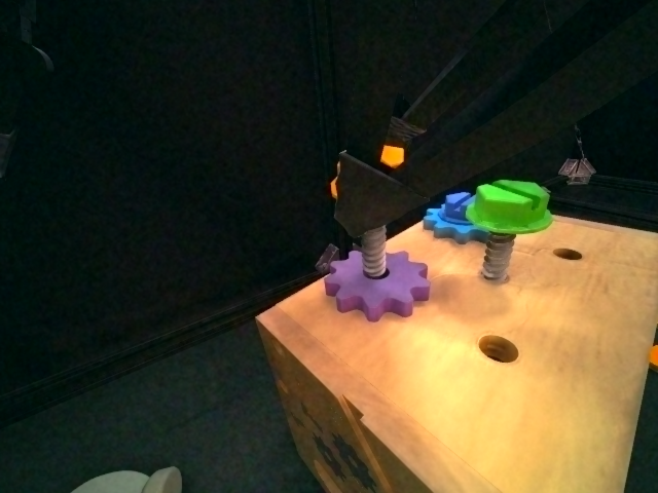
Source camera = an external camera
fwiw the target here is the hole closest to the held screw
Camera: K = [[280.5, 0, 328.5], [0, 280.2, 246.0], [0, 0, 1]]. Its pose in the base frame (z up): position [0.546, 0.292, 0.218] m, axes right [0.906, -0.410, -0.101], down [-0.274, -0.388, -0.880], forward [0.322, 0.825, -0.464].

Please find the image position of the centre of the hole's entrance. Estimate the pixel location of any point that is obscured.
(376, 272)

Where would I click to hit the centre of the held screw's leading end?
(375, 269)

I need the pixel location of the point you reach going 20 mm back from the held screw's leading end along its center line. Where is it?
(374, 238)

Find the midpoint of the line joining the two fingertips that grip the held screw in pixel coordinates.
(359, 202)

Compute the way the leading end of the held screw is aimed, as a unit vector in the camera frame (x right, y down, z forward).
[0.12, 0.77, 0.62]

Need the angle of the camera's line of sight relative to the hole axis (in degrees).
57°

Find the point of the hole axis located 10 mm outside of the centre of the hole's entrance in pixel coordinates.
(375, 255)

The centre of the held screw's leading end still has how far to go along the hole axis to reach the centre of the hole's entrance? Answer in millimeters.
1.8 mm

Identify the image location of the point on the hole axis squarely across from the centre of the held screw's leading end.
(376, 269)

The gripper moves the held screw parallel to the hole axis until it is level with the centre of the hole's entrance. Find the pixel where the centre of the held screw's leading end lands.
(375, 272)

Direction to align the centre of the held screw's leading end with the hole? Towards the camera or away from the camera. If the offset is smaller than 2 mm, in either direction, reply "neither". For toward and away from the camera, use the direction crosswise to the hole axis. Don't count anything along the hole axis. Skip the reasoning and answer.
neither

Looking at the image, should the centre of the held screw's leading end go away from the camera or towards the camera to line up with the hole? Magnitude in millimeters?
Away, 0.1 mm

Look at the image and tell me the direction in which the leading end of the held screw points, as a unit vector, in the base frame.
[0.10, 0.16, -0.98]

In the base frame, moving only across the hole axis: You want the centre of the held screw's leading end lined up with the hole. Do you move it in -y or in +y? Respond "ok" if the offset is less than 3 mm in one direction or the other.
ok

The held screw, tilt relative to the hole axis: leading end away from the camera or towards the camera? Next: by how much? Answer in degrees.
Away, 11°

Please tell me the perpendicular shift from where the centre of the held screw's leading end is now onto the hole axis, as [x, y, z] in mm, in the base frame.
[0.5, -0.1, 0.0]

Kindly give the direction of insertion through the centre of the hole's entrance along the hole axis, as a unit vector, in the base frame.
[0.00, 0.00, -1.00]

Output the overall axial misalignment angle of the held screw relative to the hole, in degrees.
11°
